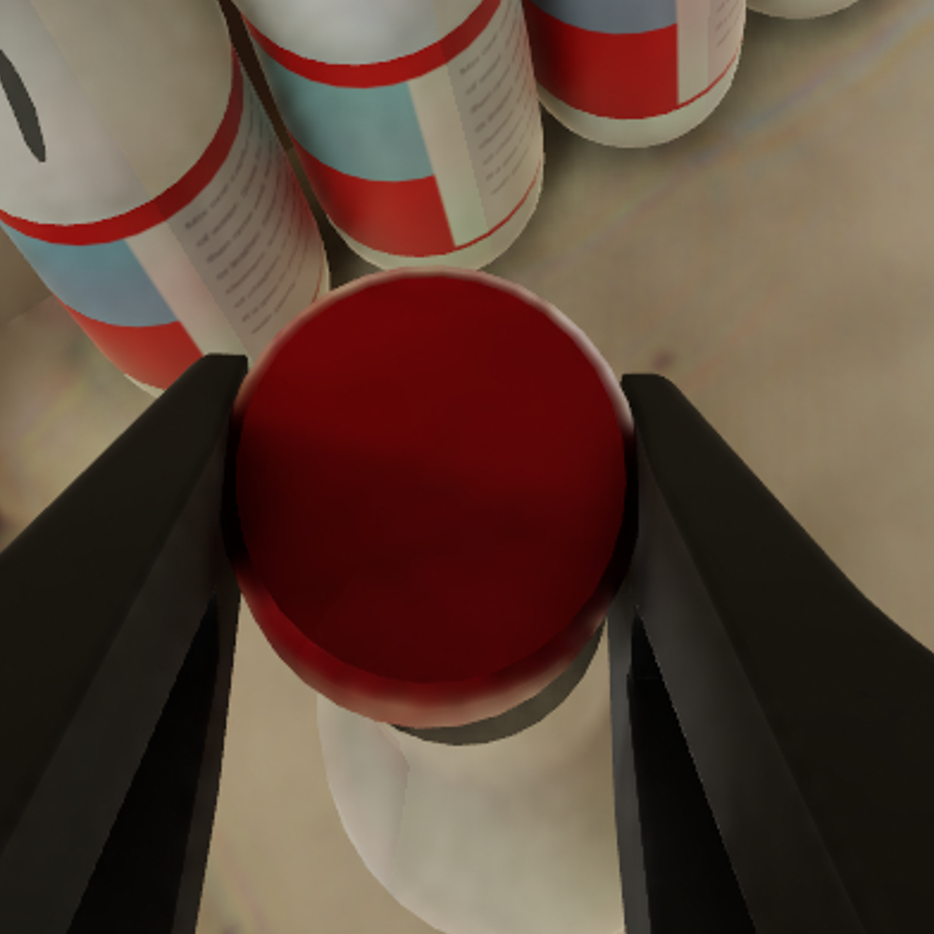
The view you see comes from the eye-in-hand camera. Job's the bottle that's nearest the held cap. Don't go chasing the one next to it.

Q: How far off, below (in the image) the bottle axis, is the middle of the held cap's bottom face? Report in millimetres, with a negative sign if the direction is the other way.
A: -0.5
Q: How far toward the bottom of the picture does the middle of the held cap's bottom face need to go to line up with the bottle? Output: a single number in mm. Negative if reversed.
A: 0.5
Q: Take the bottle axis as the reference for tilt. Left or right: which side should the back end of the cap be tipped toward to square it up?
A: Left
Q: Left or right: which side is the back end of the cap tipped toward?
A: Right
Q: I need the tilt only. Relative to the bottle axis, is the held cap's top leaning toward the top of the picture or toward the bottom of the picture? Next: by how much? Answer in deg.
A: 5° down
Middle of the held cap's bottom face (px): [429, 510]
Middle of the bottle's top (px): [463, 584]
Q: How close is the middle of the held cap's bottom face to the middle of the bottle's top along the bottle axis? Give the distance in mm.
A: Unclear from nearly end-on: about 11 to 26 mm. A side view would help.
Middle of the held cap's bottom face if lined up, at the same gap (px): [431, 518]
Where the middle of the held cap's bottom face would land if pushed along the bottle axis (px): [460, 577]
